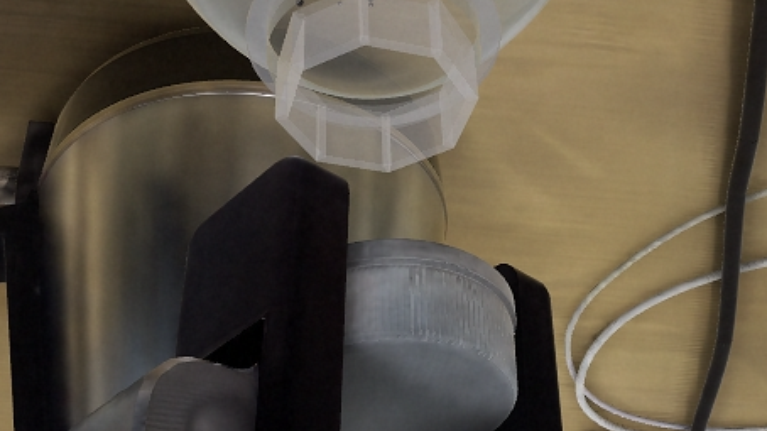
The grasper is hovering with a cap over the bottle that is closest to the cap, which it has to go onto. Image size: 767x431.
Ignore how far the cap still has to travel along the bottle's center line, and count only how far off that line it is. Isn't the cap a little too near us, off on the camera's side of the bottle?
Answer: No
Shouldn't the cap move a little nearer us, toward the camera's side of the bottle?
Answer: Yes
